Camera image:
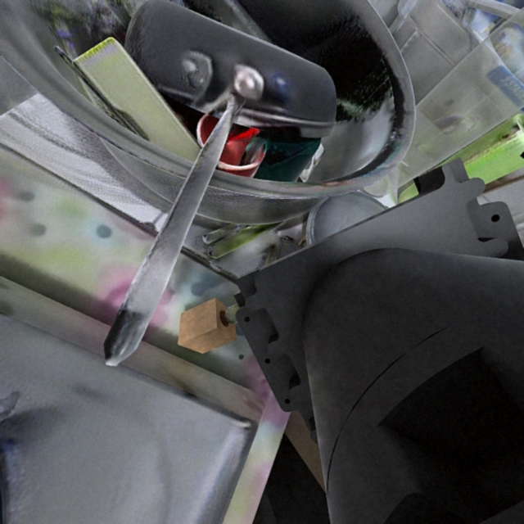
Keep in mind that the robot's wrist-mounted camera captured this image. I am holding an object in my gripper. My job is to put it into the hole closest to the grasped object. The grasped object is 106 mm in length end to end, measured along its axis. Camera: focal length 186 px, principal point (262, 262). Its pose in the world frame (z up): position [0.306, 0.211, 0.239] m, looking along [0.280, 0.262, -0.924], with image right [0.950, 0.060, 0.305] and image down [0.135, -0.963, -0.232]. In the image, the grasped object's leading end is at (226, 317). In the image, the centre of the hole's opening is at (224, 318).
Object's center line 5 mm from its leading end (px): (230, 315)
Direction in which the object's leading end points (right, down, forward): [-0.90, 0.42, 0.14]
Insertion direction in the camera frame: [-0.89, 0.42, 0.15]
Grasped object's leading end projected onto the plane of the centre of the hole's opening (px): (225, 318)
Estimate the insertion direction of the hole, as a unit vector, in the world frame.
[-0.75, -0.42, -0.51]
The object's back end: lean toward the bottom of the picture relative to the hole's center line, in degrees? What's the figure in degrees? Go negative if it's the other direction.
0
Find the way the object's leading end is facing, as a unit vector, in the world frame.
[-0.76, -0.42, -0.50]
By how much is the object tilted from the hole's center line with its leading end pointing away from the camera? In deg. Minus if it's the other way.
-1
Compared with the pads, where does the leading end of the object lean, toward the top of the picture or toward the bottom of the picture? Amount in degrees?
0°
